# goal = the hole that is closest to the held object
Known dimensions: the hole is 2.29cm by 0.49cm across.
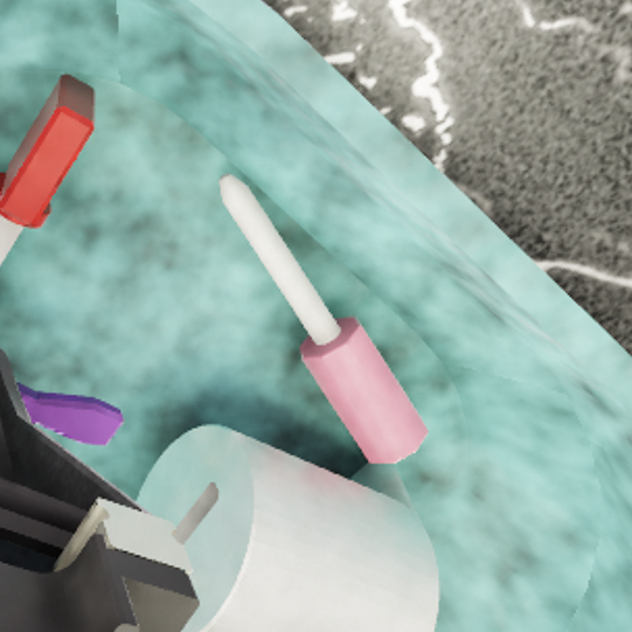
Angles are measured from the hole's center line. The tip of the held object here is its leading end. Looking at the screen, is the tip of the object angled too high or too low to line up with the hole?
Too low

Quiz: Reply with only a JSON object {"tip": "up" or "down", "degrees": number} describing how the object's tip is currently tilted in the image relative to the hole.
{"tip": "down", "degrees": 2.0}

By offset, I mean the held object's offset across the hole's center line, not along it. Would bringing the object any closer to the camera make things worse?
No

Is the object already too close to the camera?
No

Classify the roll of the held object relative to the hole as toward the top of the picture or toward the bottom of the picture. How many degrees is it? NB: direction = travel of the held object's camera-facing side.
2.8° up

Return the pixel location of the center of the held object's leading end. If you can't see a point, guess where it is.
[94, 458]

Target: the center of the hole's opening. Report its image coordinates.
[184, 530]

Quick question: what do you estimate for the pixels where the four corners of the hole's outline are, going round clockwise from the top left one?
[213, 478], [220, 496], [155, 580], [149, 562]

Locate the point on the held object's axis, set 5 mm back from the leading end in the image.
[72, 448]

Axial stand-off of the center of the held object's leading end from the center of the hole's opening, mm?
23 mm

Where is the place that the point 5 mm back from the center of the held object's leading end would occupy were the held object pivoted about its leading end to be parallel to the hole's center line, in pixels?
[72, 449]

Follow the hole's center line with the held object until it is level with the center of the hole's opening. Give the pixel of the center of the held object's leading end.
[188, 495]
